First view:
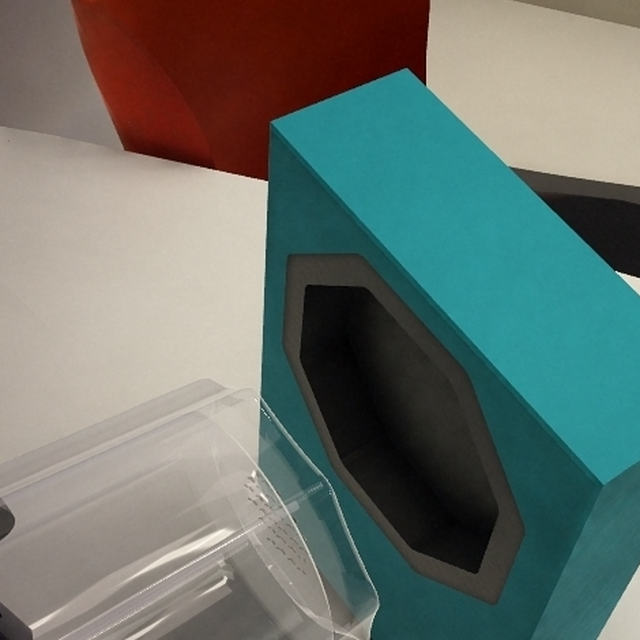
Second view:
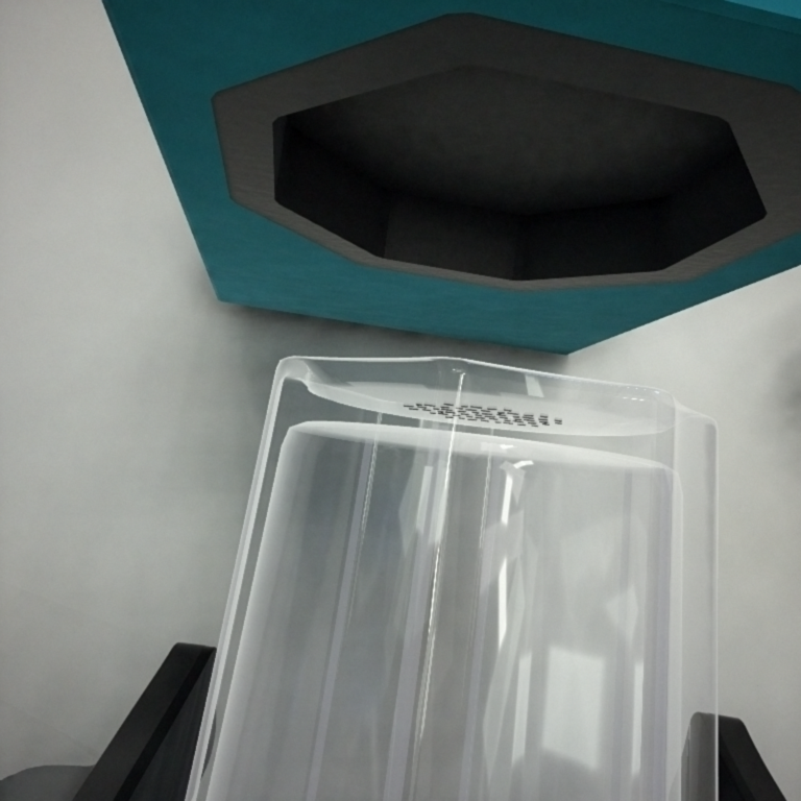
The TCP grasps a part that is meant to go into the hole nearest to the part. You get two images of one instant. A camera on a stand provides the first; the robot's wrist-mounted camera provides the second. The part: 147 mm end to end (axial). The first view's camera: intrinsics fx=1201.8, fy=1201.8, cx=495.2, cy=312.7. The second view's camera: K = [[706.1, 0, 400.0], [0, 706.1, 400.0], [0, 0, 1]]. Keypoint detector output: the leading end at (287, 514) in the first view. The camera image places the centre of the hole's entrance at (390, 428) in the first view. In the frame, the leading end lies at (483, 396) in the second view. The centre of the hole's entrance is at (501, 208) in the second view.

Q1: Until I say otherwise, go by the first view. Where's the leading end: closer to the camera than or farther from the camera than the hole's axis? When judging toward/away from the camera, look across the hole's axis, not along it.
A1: farther
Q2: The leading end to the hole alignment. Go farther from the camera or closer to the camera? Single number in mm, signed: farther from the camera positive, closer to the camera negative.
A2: -5.2
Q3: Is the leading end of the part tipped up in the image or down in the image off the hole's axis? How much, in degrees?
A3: 0°
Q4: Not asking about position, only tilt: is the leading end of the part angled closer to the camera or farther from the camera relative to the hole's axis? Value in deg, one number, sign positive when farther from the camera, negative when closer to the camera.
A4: 0
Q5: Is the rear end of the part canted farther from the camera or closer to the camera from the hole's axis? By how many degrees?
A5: 0°
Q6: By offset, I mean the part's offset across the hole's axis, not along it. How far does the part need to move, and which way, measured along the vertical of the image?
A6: 4.9 mm toward the top
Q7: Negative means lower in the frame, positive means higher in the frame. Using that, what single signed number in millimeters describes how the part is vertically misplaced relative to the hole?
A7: -4.9 mm
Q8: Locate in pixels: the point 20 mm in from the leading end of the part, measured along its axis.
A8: (206, 562)
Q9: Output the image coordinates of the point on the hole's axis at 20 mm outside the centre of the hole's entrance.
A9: (316, 471)
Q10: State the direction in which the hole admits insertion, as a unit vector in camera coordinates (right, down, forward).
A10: [0.76, -0.42, 0.50]
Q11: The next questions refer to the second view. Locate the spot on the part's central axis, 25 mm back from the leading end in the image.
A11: (466, 553)
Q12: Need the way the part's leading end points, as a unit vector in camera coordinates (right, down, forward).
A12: [0.12, -0.99, 0.10]
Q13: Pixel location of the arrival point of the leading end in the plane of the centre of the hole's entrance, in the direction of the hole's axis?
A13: (502, 225)
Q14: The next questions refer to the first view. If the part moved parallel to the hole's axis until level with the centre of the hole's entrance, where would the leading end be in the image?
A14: (393, 451)
